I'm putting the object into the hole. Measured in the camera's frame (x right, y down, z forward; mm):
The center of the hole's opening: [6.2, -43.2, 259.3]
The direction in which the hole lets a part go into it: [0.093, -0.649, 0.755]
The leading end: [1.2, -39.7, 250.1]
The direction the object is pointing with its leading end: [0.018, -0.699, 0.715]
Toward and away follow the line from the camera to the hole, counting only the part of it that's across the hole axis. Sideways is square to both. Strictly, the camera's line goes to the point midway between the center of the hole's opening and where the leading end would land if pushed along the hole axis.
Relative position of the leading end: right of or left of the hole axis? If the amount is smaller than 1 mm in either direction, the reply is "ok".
Left
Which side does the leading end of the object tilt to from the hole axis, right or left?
Left
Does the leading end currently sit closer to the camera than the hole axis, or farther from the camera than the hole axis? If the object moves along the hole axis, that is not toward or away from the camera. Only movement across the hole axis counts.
Closer
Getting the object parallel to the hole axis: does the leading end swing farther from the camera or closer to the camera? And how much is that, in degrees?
3 degrees farther
